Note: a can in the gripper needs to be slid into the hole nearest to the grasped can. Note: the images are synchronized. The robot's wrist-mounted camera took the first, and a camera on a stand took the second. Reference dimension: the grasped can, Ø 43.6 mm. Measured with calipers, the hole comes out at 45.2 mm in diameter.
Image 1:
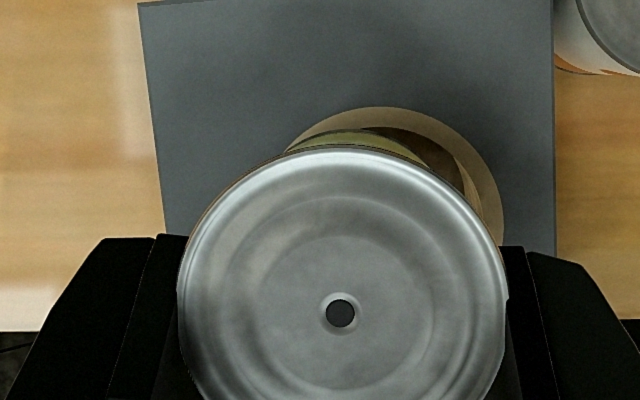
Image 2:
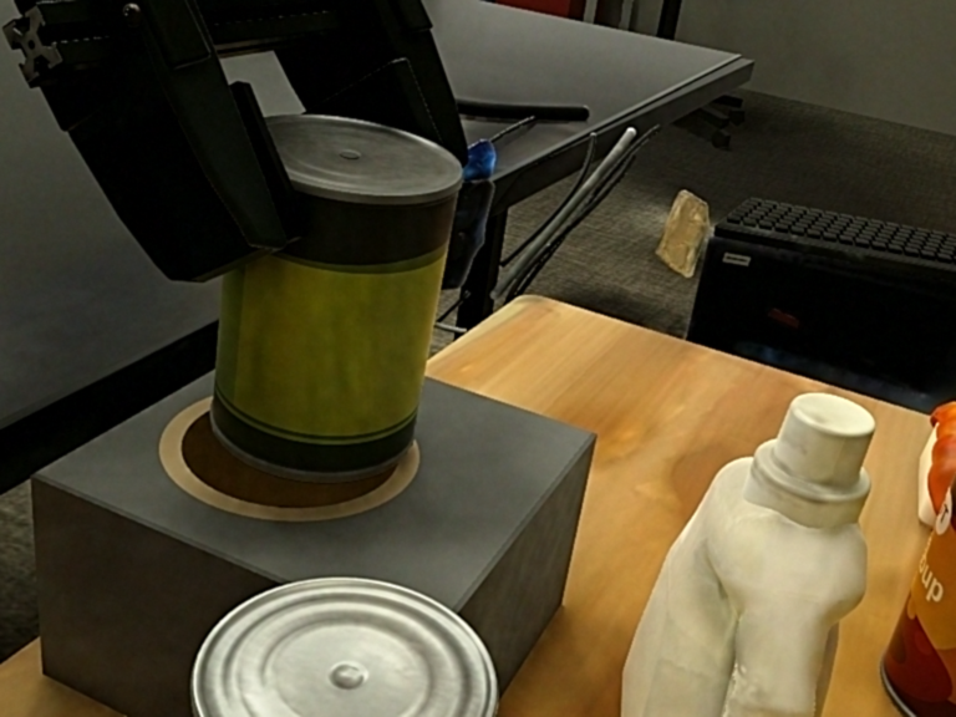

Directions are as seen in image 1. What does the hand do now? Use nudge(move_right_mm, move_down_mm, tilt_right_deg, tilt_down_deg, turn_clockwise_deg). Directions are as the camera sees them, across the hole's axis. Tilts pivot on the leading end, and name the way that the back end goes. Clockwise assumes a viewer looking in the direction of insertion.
nudge(6.3, 0.6, -1, 4, 0)
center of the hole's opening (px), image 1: x=378, y=230
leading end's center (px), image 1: x=349, y=230
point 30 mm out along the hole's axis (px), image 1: x=380, y=271
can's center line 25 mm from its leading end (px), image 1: x=346, y=255
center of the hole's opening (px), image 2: x=292, y=446
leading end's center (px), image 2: x=314, y=423
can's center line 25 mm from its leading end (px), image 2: x=327, y=320
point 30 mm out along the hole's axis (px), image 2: x=300, y=316
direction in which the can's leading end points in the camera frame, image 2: [-0.18, 0.86, 0.47]
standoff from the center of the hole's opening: 3.0 mm
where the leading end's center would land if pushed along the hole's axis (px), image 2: x=313, y=435
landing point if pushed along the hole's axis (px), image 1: x=350, y=226
